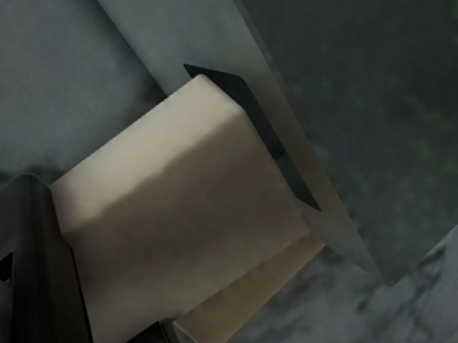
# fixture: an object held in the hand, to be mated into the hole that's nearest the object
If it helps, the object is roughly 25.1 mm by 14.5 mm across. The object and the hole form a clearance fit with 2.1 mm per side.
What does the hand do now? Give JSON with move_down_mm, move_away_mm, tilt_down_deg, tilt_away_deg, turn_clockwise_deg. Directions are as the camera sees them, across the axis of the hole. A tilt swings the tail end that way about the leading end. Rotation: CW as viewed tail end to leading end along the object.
{"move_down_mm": -2.5, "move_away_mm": 8.5, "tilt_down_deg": 8, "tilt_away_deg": -9, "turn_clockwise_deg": -3}
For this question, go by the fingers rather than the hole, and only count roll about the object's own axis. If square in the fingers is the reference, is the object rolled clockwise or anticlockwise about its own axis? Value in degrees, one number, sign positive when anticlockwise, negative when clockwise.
-3
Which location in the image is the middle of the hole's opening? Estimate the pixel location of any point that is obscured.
[251, 137]
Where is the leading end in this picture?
[259, 151]
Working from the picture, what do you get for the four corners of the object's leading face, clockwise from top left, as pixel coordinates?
[201, 69], [243, 106], [316, 231], [269, 179]
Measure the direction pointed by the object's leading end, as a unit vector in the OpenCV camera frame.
[0.80, -0.58, -0.13]
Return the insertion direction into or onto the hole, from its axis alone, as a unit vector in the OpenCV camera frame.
[0.74, -0.67, 0.05]
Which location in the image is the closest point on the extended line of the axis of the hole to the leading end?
[237, 149]
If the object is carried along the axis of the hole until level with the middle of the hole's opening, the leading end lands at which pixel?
[274, 137]
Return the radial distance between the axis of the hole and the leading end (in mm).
8.9 mm
